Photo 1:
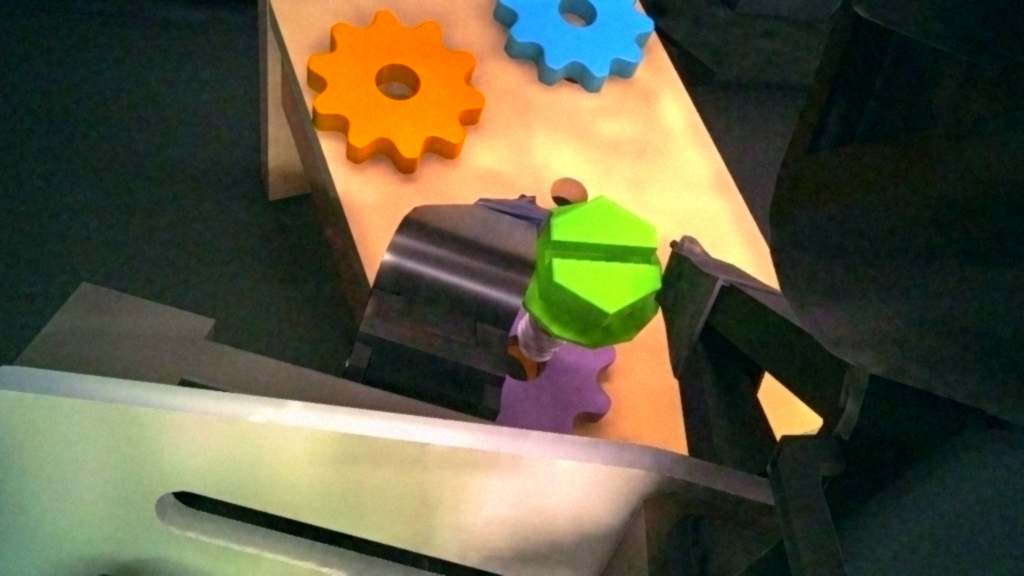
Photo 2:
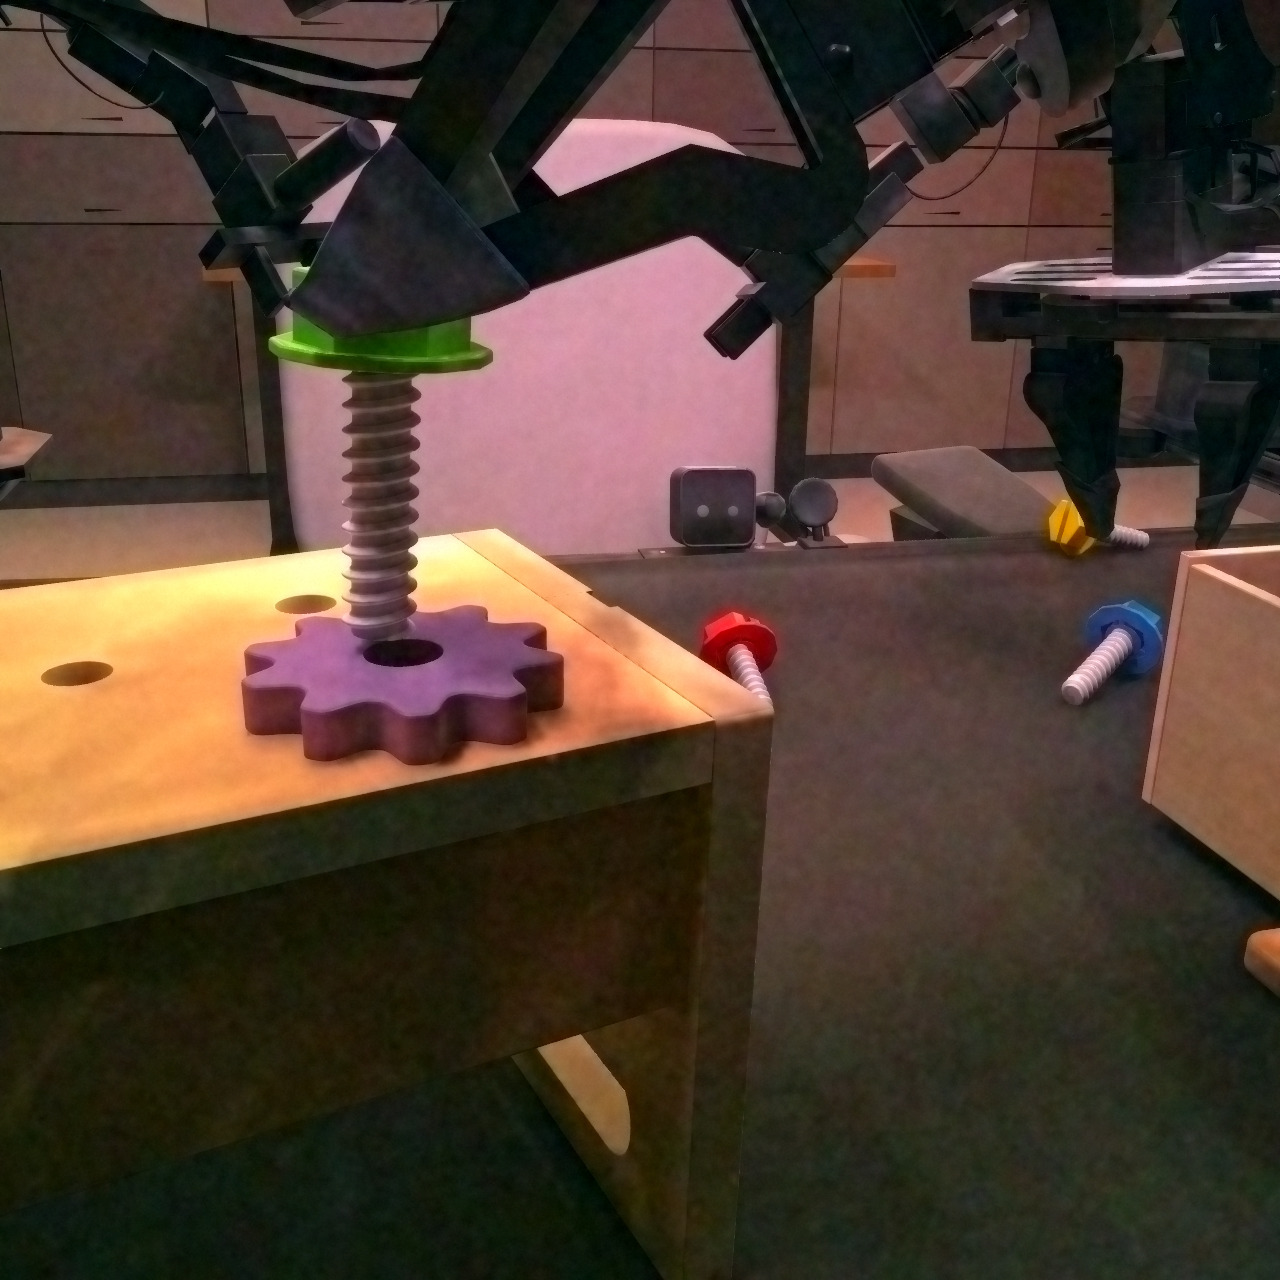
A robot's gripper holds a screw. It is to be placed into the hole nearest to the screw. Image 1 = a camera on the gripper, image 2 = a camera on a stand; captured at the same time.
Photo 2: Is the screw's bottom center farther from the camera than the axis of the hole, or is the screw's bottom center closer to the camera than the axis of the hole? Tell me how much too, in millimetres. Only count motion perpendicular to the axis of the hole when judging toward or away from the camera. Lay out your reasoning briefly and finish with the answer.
Photo 2: bottom at (382, 631), hole at (403, 652)
Photo 1: bottom at (537, 342), hole at (522, 357)
Let g be the gap along the axis, d the offset away from photo 2's camera, and s the offset to the right in photo 2
s ≈ -3.3 mm
In photo 2 it looks 3.7 mm out along the axis: 0.94 g + 0.35 d = 3.7
In photo 1 it looks 1.2 mm across the axis (right is positive): 0.82 d + 0.57 s = 1.2
Solving: g = 2.5 mm, d = 3.8 mm
Answer: 3.8 mm farther
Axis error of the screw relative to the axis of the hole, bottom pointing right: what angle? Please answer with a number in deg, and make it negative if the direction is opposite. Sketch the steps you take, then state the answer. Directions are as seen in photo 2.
Bottom at (382, 631)
30 mm back along its center line: (384, 458)
If it were straight, that would be at (372, 458)
The difference has a component of 12.0 px right
At about 6.23 px/mm, that's 12.0 / 6.23 = 1.9 mm
Its rear end leans asin(1.9 / 30) = 4° that way, so its bottom points left
Answer: -4
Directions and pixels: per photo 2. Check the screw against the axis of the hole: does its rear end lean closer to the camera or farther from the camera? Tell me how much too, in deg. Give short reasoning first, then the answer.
If it were straight, the screw would be seen about 70° from end-on
It's seen about 71° from end-on
Its rear end leans 71 - 70 = 1° farther from the camera, so its bottom points closer to the camera
Answer: 1° farther
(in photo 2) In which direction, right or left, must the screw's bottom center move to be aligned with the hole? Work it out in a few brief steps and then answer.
Bottom at (382, 631), hole at (403, 652)
Gap along the axis ≈ 2.5 mm
Pushed straight in, it lands at (383, 645)
Its miss has a component of 19.6 px left
Scale that way ≈ 5.96 px/mm
Offset = 19.6 / 5.96 = 3.3 mm
Answer: right
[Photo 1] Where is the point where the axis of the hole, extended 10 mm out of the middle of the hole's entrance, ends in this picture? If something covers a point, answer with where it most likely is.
(531, 343)
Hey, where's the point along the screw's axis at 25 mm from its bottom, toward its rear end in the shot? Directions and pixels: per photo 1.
(563, 310)
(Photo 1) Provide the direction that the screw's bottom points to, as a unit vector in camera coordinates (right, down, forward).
[-0.23, 0.36, 0.90]
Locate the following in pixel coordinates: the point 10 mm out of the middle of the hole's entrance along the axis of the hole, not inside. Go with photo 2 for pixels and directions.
(400, 596)
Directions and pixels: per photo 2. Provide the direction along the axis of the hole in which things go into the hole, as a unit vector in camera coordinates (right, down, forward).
[-0.01, 0.94, 0.35]
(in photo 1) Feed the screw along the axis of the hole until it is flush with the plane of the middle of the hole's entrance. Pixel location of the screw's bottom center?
(534, 346)
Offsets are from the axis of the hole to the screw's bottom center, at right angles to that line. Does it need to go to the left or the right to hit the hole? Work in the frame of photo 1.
left
